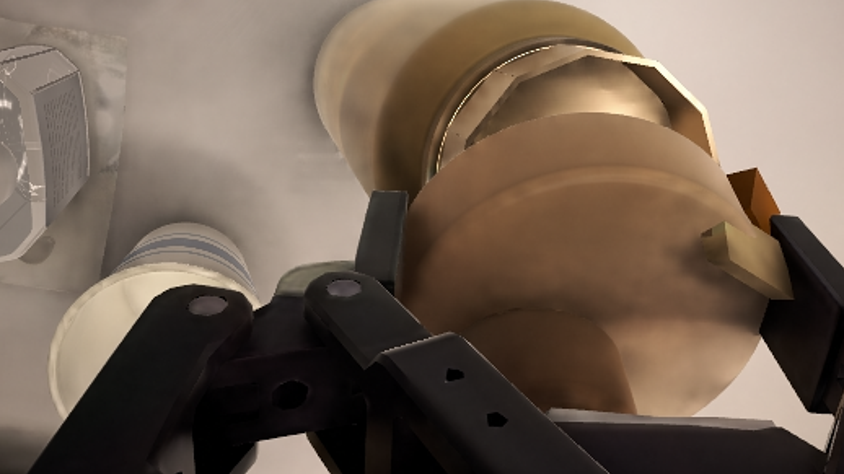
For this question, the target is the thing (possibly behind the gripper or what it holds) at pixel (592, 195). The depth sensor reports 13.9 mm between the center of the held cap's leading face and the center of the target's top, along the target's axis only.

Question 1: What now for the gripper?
Tilt the held cap's rear end 10 degrees right and 19 degrees up in the image, pivoting on its leading end. Move the held cap 11 mm right and 12 mm up in the image. Then guide it straight on.
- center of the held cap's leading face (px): [567, 267]
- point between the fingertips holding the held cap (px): [574, 227]
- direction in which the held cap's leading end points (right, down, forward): [-0.08, -0.55, 0.83]
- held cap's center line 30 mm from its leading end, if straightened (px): [628, 318]
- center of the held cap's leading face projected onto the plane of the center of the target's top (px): [544, 248]
